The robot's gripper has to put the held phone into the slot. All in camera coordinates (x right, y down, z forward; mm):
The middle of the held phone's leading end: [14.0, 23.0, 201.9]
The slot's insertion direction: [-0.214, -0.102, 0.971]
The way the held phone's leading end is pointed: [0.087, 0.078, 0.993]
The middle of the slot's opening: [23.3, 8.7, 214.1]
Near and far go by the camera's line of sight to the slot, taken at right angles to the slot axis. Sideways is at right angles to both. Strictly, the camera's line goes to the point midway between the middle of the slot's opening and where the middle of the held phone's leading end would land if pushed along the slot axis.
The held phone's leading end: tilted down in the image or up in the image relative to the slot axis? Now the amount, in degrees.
down, 0.2°
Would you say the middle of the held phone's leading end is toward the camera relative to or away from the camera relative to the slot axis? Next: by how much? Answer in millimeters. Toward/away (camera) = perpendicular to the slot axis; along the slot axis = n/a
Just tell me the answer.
toward, 3.7 mm
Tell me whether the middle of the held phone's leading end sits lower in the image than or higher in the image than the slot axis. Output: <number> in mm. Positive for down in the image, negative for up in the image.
17.3
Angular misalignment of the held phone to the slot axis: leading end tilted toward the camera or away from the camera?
away
